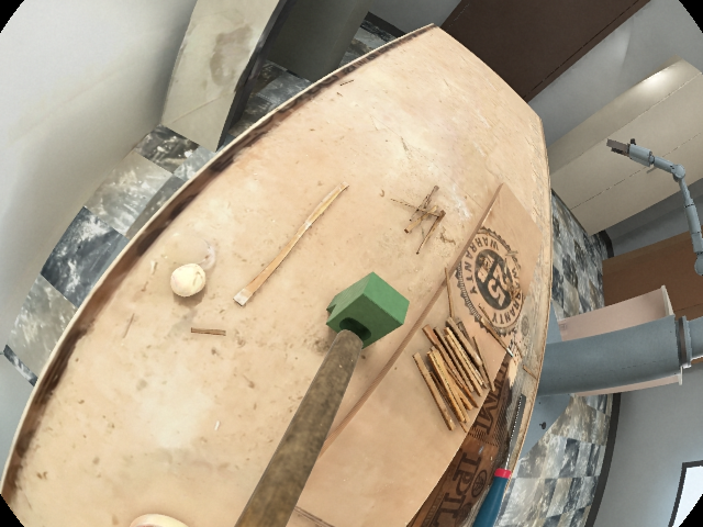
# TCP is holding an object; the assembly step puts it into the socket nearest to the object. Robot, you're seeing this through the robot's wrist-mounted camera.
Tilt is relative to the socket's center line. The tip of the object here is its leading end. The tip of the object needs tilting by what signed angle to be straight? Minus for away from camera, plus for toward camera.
+9.2°
